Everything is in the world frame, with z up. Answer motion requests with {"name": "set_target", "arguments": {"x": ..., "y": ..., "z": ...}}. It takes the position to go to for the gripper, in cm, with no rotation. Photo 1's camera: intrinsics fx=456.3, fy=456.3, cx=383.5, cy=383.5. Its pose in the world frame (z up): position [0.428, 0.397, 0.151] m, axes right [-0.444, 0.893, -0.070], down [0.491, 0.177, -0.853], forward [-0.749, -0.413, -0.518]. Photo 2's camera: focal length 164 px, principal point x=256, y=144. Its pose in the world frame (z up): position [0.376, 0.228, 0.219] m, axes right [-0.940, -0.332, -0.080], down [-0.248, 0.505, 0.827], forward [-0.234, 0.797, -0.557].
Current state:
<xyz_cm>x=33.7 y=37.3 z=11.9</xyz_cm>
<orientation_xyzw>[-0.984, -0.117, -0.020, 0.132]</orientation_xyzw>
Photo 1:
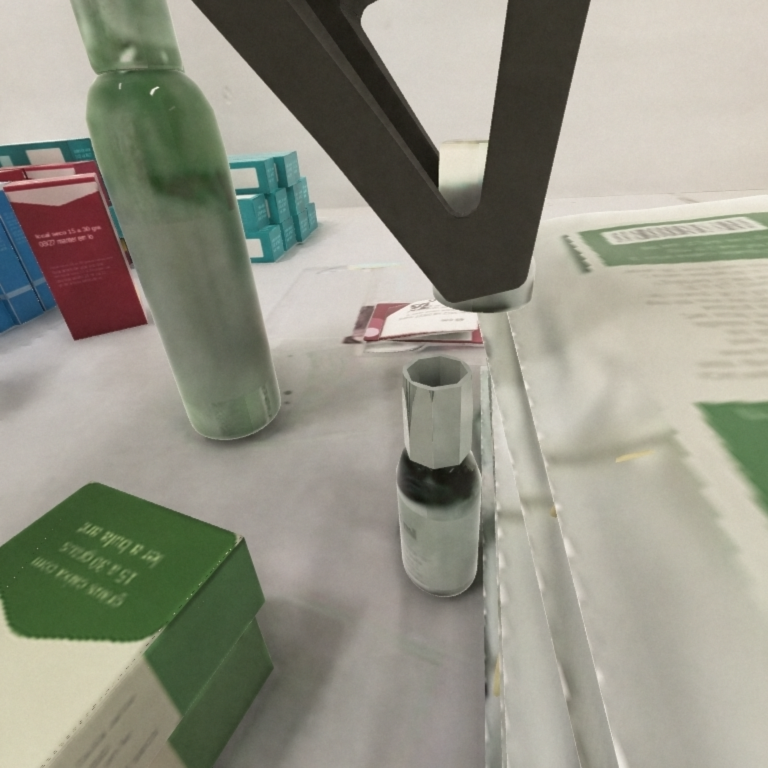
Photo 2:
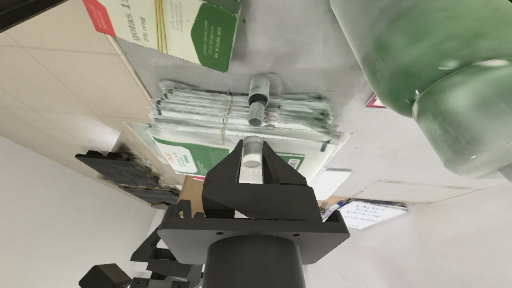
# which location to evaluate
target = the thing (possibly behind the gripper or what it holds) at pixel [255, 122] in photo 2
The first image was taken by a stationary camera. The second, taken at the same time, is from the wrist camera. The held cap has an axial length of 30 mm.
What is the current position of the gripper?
x=33.7 y=37.3 z=11.9
